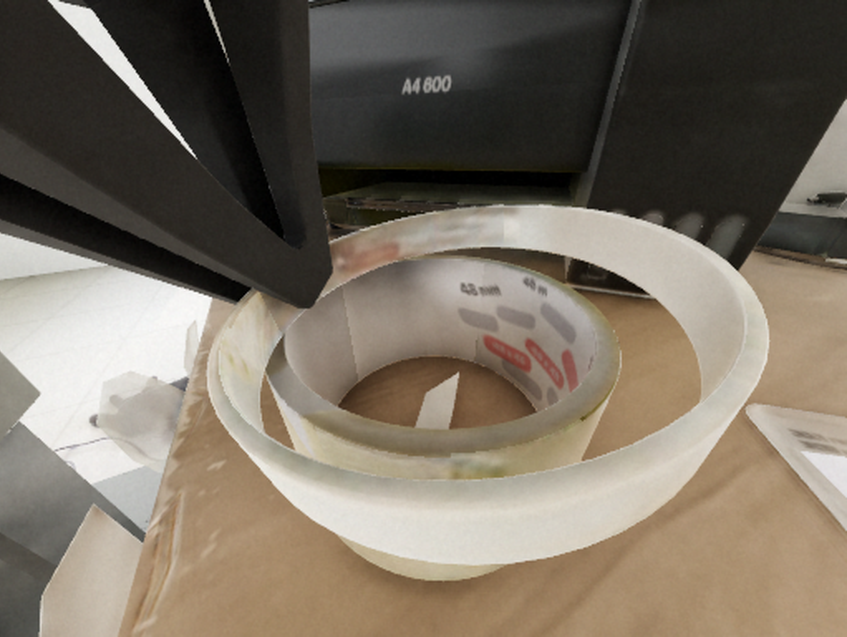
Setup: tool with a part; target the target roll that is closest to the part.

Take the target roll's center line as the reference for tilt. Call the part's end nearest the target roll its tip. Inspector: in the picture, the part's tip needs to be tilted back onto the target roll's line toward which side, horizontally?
Left

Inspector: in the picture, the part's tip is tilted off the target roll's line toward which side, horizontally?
Right

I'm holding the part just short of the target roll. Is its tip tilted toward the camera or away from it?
Away from the camera.

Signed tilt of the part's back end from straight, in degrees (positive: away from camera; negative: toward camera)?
-3°

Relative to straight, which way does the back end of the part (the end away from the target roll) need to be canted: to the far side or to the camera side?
Far side

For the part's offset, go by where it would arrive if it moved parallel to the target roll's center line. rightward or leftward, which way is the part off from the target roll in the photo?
rightward

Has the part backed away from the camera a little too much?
No
